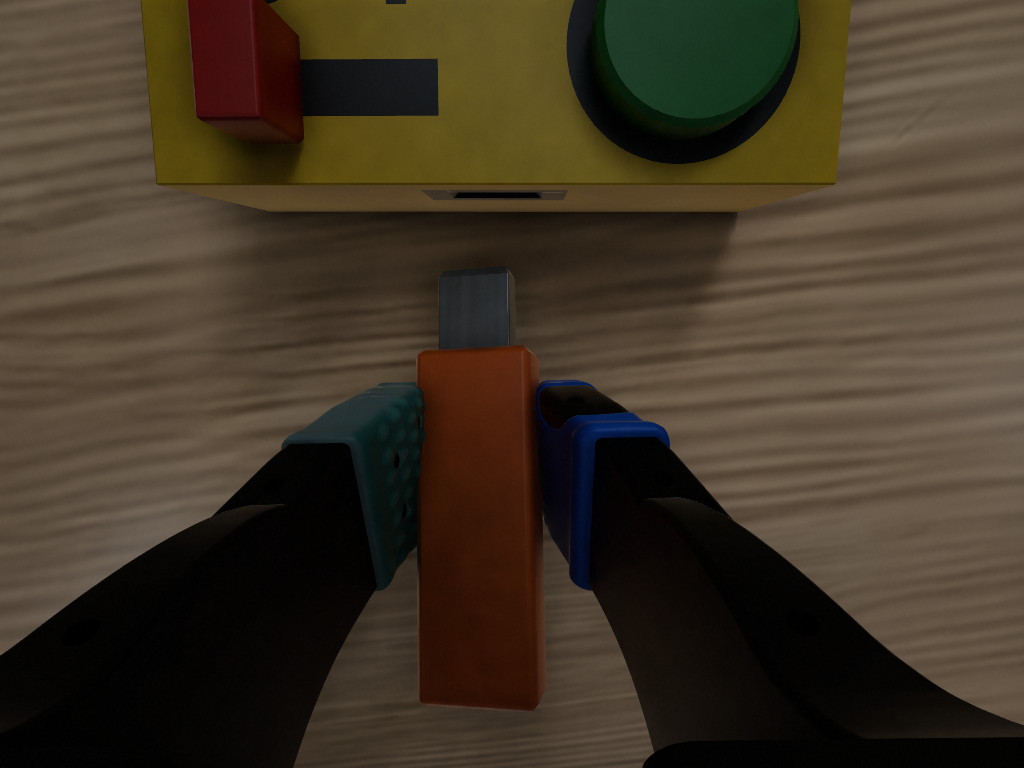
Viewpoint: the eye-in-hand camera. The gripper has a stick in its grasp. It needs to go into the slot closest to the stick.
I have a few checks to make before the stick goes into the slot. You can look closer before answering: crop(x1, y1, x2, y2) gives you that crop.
crop(330, 130, 800, 600)
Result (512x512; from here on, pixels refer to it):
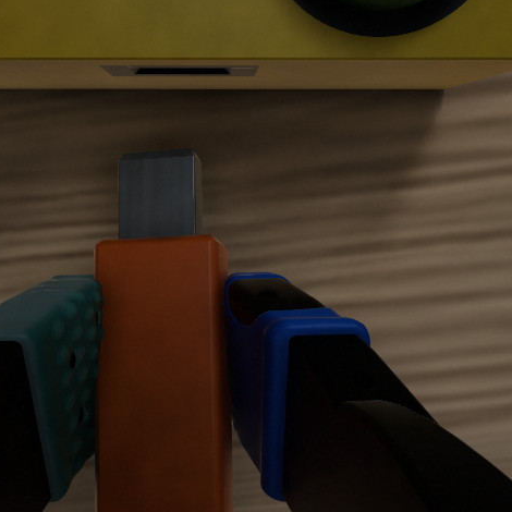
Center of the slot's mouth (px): (181, 71)
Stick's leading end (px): (159, 153)
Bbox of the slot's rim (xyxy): [132, 68, 227, 73]
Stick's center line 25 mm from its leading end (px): (162, 309)
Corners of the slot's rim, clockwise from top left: (132, 68), (227, 68), (226, 73), (137, 73)
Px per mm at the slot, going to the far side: 0.7
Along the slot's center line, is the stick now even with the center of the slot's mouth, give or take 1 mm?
No
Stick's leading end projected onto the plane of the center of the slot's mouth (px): (159, 69)
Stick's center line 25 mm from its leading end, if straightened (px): (161, 306)
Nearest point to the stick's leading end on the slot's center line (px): (181, 153)
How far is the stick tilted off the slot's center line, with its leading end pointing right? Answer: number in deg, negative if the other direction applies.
-1
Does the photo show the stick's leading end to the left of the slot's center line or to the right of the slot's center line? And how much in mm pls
3.5 mm left
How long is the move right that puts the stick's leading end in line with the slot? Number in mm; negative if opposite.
3.5
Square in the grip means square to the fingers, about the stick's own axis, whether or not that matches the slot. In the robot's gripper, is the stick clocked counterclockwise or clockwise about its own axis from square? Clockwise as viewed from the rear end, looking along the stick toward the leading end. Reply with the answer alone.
Counterclockwise
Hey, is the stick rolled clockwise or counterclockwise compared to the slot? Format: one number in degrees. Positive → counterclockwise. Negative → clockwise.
11
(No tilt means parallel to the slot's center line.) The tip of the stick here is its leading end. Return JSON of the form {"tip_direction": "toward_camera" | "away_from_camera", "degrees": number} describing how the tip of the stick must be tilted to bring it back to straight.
{"tip_direction": "toward_camera", "degrees": 15}
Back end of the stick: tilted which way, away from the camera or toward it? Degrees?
Toward the camera, 15°
